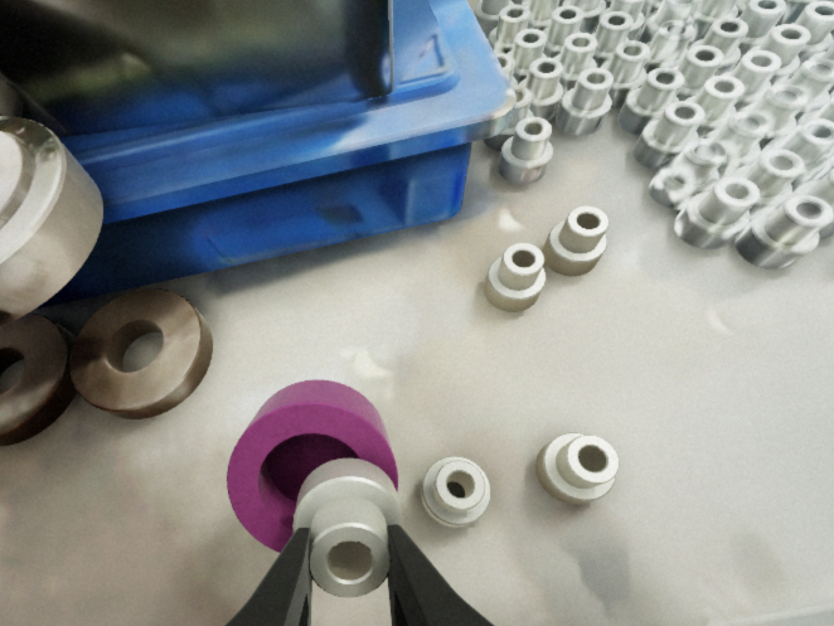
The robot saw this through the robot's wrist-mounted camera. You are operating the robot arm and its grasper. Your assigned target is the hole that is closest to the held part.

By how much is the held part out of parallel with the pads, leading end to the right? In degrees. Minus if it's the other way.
0.2

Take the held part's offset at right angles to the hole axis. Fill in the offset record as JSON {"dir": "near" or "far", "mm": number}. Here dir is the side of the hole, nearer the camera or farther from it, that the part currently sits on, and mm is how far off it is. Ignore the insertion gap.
{"dir": "far", "mm": 4.7}

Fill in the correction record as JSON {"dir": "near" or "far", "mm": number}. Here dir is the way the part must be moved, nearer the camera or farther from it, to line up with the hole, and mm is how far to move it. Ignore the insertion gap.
{"dir": "near", "mm": 4.7}

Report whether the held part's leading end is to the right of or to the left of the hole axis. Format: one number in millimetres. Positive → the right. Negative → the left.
10.5
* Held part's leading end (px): x=347, y=504
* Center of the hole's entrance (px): x=312, y=485
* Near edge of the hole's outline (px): x=315, y=433
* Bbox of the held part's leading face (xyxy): [297, 458, 397, 549]
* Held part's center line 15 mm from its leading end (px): x=348, y=534
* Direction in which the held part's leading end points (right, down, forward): [-0.04, -0.22, 0.97]
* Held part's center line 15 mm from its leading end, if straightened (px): x=348, y=535
